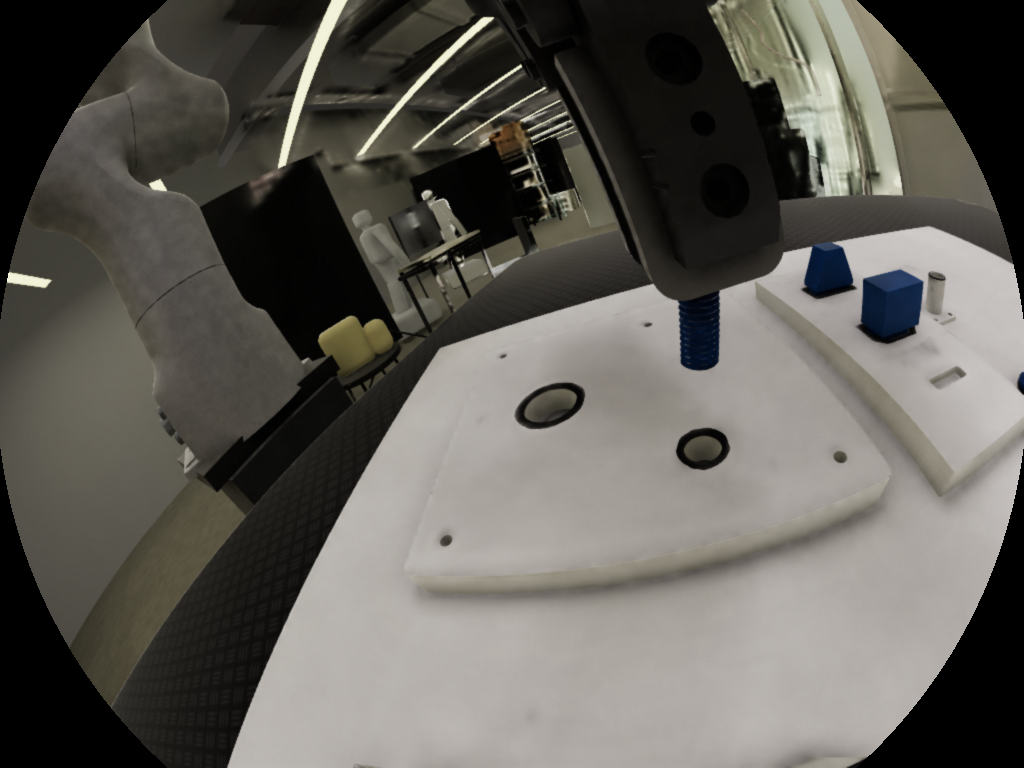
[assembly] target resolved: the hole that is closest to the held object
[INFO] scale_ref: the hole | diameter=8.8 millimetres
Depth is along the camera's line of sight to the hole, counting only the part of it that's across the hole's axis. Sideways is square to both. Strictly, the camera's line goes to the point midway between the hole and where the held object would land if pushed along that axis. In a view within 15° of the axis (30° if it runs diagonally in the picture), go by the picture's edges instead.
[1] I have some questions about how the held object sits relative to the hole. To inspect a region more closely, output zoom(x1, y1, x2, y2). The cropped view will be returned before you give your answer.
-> zoom(590, 280, 830, 520)
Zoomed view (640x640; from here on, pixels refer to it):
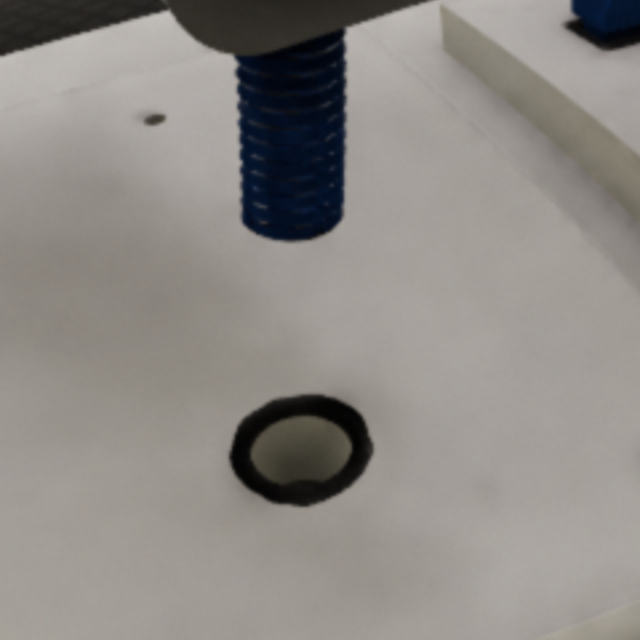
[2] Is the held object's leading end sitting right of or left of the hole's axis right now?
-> right
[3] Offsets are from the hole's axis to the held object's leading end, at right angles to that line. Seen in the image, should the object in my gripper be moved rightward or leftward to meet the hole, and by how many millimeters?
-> Leftward, 0.7 mm
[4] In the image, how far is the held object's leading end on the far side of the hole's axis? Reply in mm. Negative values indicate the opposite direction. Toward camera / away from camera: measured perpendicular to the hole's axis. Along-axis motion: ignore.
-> +3.5
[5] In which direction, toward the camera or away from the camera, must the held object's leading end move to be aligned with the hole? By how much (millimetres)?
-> toward, 3.5 mm
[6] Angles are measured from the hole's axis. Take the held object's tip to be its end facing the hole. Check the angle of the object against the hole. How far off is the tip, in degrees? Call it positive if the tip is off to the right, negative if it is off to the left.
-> -7°
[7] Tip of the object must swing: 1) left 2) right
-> 2
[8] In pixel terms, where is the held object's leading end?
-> [292, 214]
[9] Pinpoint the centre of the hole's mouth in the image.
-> [300, 446]
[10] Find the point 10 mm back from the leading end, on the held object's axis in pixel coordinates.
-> [291, 89]
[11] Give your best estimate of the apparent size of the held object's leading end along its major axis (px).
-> 102 px
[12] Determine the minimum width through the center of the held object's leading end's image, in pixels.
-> 56 px
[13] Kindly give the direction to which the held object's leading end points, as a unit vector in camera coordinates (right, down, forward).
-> [0.26, 0.82, 0.51]
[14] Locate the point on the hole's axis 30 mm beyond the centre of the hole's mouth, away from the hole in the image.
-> [270, 125]
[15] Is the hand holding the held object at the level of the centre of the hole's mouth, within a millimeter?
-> no
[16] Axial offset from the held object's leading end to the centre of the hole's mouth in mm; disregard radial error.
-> 20.7 mm
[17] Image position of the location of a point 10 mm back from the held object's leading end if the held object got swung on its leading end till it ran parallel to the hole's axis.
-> [275, 91]
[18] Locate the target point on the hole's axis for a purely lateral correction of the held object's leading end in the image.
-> [285, 241]
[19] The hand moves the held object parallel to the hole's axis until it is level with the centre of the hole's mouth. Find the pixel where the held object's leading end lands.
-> [307, 416]
